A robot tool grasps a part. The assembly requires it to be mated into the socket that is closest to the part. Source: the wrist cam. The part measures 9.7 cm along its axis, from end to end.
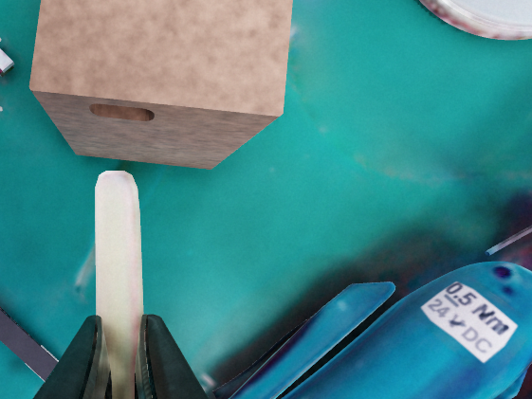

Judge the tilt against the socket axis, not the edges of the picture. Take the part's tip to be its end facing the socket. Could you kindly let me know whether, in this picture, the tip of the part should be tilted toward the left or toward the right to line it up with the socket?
The tip should be tilted toward the right.

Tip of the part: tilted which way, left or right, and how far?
8° to the left

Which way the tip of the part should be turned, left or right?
It should be turned to the right.
